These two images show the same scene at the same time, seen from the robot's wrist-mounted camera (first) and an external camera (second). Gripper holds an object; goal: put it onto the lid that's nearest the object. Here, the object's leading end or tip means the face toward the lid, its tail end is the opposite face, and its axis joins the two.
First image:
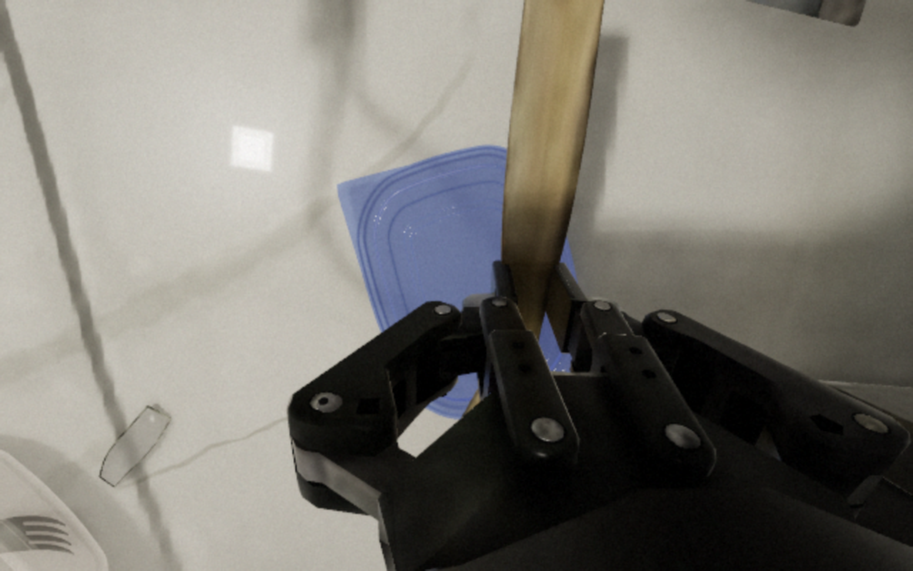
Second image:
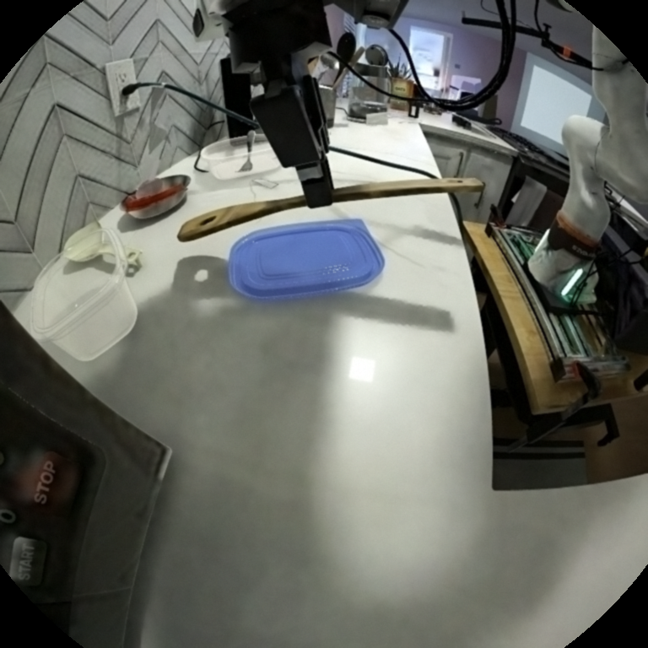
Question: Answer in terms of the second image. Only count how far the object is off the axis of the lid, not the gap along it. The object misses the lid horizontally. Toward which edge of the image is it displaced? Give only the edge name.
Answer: right
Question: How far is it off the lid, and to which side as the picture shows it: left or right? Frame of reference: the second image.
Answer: 3 mm to the right
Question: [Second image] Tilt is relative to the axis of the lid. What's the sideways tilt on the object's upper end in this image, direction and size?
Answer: Left, 12.4°
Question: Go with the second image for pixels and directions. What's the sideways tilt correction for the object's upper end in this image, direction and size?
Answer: Right, 12.4°
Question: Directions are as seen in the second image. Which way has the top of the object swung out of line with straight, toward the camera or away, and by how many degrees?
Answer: Away from the camera, 7.8°
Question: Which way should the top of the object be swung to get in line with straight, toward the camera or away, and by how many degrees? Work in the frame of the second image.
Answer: Toward the camera, 7.8°
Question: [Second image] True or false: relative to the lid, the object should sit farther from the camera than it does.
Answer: True
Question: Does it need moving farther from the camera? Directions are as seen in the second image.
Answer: Yes.
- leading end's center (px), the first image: (527, 311)
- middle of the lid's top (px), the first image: (475, 291)
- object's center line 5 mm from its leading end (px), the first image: (529, 317)
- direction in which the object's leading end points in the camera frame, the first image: [0.02, -0.43, 0.90]
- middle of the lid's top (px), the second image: (304, 252)
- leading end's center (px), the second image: (306, 205)
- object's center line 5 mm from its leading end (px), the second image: (304, 200)
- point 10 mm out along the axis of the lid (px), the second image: (304, 244)
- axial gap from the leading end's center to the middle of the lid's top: 63 mm
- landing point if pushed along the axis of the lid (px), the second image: (307, 261)
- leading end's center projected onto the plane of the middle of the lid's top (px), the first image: (500, 283)
